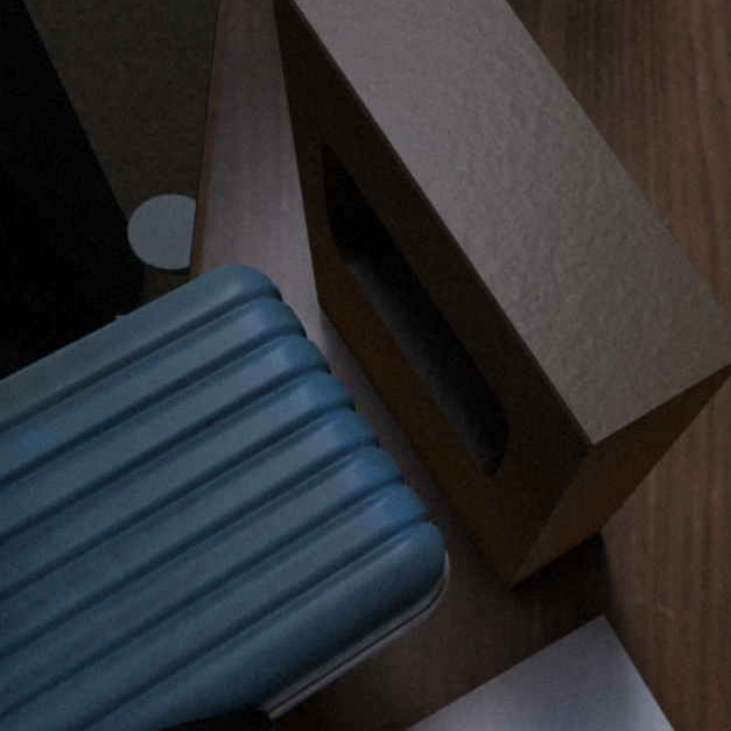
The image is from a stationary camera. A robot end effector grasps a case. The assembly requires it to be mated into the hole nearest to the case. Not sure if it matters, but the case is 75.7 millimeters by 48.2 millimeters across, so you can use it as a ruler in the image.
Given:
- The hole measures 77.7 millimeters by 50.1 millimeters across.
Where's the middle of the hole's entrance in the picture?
[411, 321]
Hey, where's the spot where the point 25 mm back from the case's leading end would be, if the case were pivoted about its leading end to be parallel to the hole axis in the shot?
[256, 493]
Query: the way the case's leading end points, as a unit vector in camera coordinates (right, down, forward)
[0.81, -0.53, 0.26]
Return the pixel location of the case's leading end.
[367, 431]
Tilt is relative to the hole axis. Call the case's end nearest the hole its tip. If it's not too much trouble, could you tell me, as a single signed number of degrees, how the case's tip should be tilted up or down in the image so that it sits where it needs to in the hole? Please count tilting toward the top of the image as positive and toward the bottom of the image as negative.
-2°
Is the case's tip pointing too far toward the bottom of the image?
No
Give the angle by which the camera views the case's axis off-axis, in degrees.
83°
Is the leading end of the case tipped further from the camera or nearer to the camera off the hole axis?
nearer
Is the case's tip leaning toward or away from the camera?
It's leaning toward the camera.
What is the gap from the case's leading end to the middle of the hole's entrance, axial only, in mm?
25 mm
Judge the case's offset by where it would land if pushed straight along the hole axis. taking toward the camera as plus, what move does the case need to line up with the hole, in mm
-26 mm
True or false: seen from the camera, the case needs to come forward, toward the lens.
False
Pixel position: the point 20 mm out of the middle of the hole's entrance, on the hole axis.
[334, 361]
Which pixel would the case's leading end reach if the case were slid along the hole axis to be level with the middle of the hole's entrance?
[472, 373]
